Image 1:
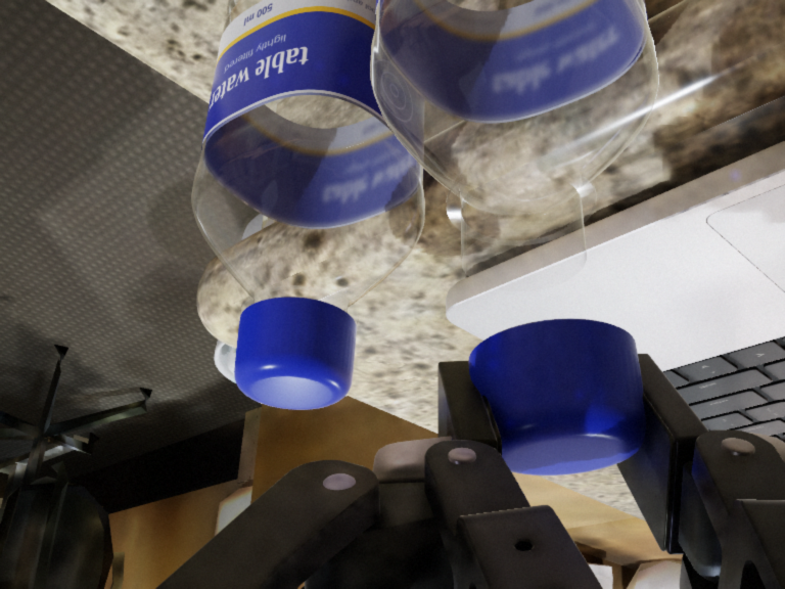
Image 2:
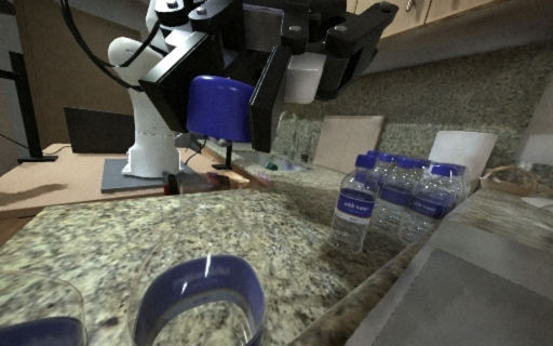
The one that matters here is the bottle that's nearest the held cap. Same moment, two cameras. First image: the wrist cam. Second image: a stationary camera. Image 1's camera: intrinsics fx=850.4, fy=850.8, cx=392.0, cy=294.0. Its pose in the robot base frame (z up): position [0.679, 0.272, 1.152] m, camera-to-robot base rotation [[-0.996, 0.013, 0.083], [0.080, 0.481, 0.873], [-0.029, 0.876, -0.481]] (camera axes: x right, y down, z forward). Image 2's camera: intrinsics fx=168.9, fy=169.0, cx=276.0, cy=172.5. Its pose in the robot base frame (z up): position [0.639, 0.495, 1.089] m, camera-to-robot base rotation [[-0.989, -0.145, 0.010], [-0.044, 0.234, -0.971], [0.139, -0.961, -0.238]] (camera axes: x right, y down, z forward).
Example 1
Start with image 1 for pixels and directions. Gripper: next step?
Swing the held cap's tail end 3° left, pivoting on its leading end. Shift the held cap 4.2 mm left and 2.2 mm away from the camera. Then push it straight on.
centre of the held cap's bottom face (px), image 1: [550, 354]
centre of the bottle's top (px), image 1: [523, 261]
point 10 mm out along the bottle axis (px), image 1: [525, 304]
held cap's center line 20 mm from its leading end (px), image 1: [564, 456]
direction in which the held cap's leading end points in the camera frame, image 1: [-0.03, -0.88, 0.47]
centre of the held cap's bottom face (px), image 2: [226, 135]
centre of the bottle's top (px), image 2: [212, 184]
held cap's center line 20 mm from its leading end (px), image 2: [232, 86]
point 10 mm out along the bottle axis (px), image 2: [214, 162]
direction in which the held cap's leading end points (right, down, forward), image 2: [-0.19, 0.95, 0.25]
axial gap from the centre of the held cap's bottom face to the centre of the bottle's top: 22.1 mm
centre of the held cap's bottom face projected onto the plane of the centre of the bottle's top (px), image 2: [223, 184]
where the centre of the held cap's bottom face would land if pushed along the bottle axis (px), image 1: [544, 254]
